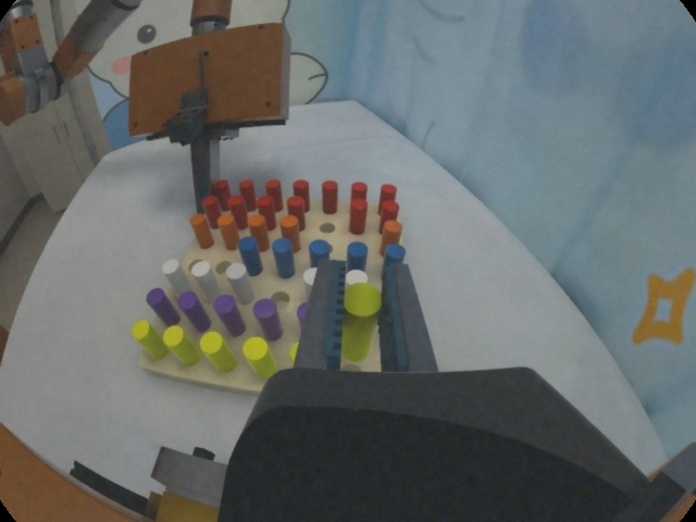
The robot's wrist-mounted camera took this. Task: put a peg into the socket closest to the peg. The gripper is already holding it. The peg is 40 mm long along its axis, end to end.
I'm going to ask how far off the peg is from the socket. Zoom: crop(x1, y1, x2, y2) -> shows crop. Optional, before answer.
crop(270, 270, 430, 430)
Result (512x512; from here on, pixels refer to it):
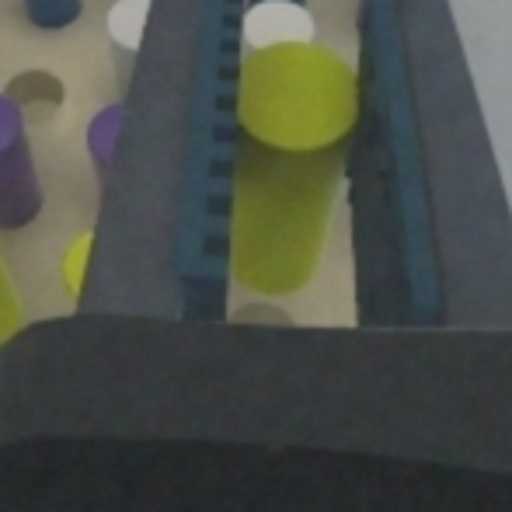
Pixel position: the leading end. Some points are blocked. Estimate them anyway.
(272, 250)
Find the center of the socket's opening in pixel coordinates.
(260, 336)
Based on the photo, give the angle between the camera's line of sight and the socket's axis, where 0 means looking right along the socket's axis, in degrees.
20°
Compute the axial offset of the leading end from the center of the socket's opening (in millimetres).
47 mm
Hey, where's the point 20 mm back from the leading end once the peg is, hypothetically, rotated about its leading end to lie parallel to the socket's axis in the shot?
(281, 182)
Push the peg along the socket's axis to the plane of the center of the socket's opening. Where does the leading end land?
(257, 356)
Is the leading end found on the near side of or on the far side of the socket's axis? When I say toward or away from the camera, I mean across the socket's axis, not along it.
near side
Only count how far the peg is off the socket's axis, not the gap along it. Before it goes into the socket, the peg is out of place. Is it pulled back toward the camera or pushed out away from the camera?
Pulled back
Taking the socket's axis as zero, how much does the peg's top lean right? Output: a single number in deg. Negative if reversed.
0
